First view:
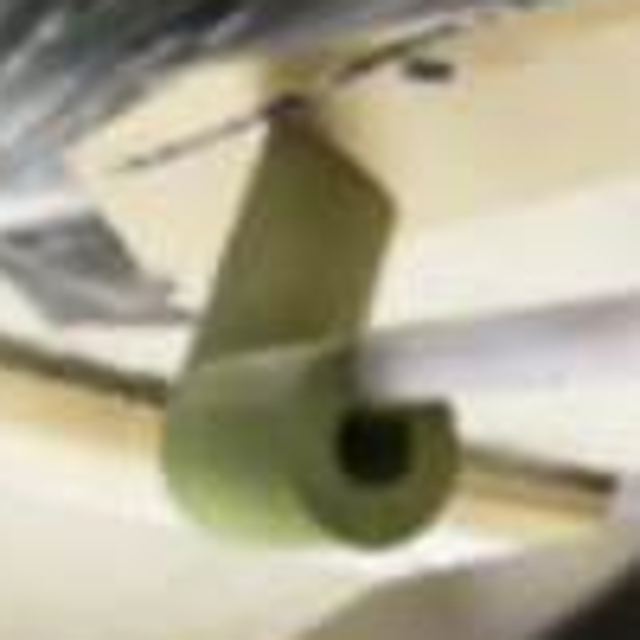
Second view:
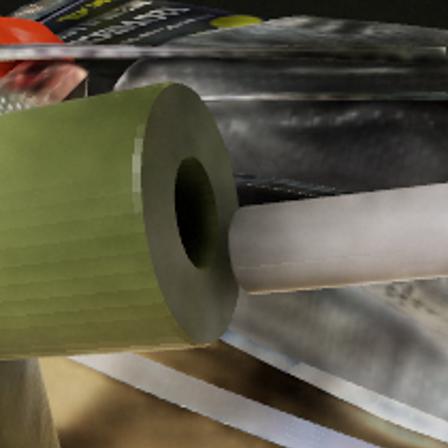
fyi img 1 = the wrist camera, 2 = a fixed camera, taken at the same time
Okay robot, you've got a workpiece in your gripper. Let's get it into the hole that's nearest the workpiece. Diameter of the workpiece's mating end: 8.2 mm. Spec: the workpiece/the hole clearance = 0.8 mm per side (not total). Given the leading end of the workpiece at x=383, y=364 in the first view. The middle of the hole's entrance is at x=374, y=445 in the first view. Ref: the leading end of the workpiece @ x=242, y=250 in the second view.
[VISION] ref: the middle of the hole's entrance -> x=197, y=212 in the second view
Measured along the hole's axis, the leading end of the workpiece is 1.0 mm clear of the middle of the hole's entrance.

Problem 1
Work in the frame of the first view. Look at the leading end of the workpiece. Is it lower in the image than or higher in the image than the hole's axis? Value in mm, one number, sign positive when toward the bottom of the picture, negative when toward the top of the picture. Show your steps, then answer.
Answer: Leading end at x=383, y=364, hole at x=374, y=445
Gap along the axis ≈ 1.0 mm
Pushed straight in, it lands at x=377, y=365
Its miss has a component of 79.5 px toward the top of the picture
Scale that way ≈ 9.35 px/mm
Offset = 79.5 / 9.35 = 8.5 mm
Answer: -8.5

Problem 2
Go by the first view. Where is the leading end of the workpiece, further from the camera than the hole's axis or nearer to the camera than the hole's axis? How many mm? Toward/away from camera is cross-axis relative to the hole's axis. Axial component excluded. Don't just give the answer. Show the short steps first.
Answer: The first view: leading end at x=383, y=364, hole at x=374, y=445
The second view: leading end at x=242, y=250, hole at x=197, y=212
Let g be the gap along the axis, d the offset away from the first view's camera, and s the offset downward in the first view
s ≈ -8.5 mm
In the first view it looks 1.5 mm out along the axis: 0.57 g + 0.82 d + 0.03 s = 1.5
In the second view it looks 3.7 mm out along the axis: 0.93 g - 0.11 d - 0.34 s = 3.7
Solving: g = 1.0 mm, d = 1.4 mm
Answer: further, 1.4 mm

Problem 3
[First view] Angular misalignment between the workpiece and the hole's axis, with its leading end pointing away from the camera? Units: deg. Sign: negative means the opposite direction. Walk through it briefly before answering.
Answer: Leading end at x=383, y=364
30 mm back along its center line: x=572, y=341
If it were straight, that would be at x=568, y=341
The difference has a component of 4.0 px further from the camera
At about 8.08 px/mm, that's 4.0 / 8.08 = 0.5 mm
Its back end leans asin(0.5 / 30) = 1° that way, so its leading end points nearer to the camera
Answer: -1

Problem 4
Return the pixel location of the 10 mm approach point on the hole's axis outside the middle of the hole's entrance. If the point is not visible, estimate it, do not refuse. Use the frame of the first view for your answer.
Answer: x=431, y=441

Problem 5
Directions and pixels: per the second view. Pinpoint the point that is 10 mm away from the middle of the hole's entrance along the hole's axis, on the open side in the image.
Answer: x=309, y=198

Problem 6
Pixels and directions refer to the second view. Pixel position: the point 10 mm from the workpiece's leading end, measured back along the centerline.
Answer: x=347, y=240

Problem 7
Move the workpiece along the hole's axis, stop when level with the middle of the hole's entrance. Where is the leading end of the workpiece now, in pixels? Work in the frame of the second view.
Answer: x=232, y=251

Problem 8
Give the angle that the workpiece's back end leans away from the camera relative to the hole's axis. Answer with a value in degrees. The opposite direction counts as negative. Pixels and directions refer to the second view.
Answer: 0
